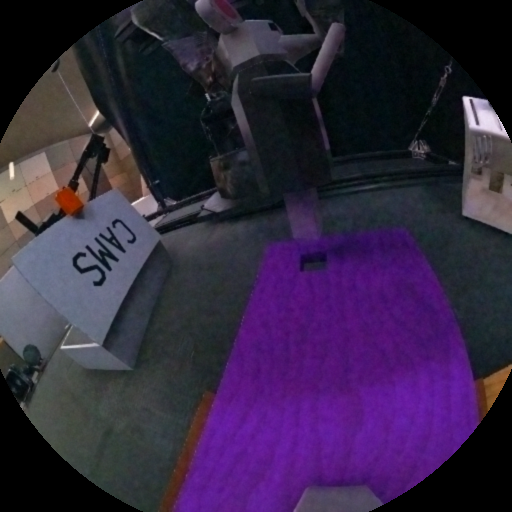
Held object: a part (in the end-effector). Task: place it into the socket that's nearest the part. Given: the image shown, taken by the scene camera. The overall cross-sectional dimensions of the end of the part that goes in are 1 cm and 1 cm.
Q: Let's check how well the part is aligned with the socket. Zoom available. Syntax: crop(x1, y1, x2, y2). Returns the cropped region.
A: crop(220, 120, 390, 290)
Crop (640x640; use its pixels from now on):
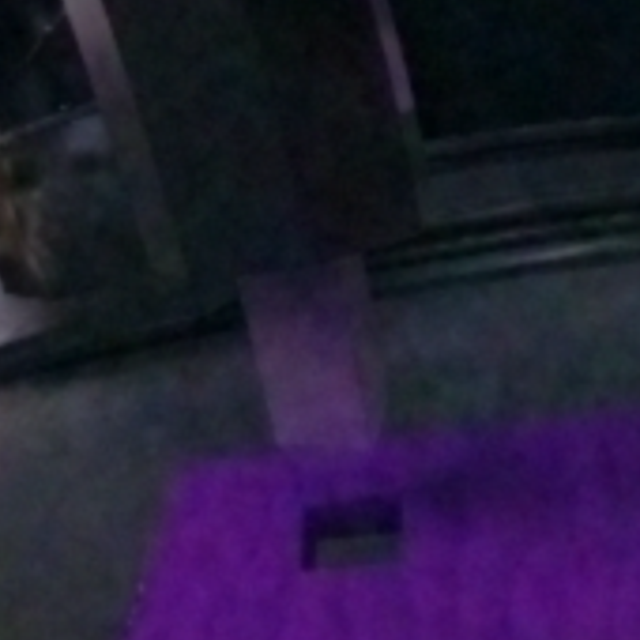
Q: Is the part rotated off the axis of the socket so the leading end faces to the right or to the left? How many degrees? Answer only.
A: left, 1°
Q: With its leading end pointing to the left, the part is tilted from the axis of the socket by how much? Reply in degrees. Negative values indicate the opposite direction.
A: 1
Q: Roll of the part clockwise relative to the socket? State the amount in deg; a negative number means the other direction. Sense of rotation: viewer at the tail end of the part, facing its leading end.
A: 12
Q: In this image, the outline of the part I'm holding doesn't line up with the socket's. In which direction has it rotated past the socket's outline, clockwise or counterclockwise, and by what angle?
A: Clockwise, 12°.
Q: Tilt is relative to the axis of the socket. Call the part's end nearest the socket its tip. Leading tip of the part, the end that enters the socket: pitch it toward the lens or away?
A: Away
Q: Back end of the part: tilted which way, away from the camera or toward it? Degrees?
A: Away from the camera, 4°
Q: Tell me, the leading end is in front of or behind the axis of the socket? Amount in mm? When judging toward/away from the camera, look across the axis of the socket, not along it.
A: behind, 1.5 mm
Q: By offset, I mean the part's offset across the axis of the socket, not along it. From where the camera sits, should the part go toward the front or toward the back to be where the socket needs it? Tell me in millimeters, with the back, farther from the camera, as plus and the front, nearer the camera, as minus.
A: -1.5 mm
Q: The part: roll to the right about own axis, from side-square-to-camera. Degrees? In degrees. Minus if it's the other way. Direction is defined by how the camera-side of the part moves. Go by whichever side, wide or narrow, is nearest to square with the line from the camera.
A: -19
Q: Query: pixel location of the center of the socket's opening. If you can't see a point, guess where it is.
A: (354, 528)
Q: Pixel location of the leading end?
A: (340, 453)
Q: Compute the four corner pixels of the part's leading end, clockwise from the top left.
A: (314, 436), (383, 434), (369, 473), (294, 473)
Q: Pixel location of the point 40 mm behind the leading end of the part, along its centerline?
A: (251, 72)
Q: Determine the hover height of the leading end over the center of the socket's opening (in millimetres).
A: 9.2 mm
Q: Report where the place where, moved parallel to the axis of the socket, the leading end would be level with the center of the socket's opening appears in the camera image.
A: (352, 520)
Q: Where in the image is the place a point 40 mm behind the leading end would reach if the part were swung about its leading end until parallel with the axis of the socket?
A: (246, 73)
